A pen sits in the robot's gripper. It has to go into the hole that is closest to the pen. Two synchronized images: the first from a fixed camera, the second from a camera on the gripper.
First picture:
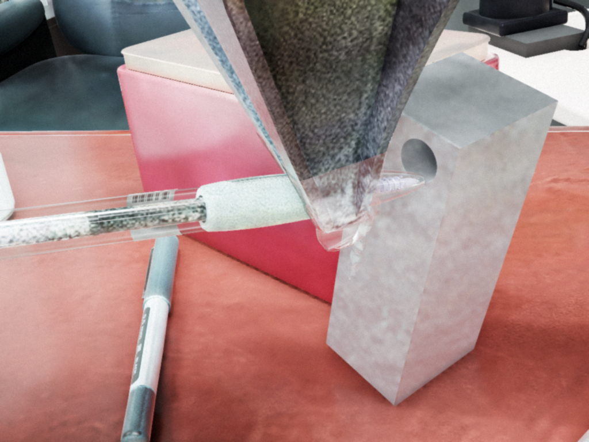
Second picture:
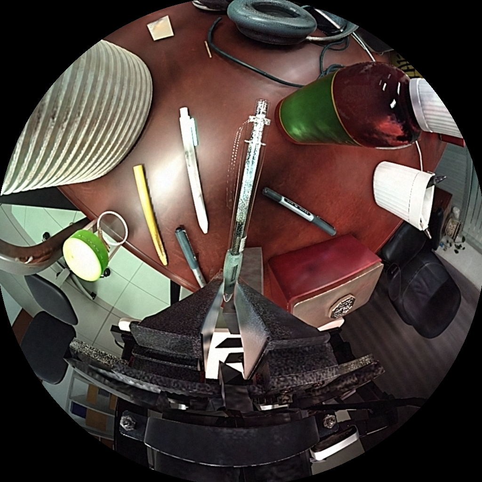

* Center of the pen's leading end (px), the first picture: [422, 180]
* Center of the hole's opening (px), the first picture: [418, 161]
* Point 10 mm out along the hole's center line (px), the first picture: [391, 174]
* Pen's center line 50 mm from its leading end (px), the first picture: [228, 205]
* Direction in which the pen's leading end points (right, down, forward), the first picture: [0.91, -0.13, 0.40]
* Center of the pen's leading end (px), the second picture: [226, 300]
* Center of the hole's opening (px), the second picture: [235, 304]
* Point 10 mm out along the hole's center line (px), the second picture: [234, 297]
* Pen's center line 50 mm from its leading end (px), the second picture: [233, 259]
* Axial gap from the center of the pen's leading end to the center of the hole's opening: 6.9 mm
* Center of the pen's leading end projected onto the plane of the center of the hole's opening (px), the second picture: [227, 305]
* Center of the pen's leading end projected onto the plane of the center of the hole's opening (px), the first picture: [440, 171]
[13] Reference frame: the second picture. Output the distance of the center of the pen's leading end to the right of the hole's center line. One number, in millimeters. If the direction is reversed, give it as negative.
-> -7.1
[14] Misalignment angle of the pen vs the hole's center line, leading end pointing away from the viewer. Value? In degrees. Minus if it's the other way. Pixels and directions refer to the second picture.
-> 11
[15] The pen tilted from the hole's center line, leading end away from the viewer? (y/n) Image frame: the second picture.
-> Yes
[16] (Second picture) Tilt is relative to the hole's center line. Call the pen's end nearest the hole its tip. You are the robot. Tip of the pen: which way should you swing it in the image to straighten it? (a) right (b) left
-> a
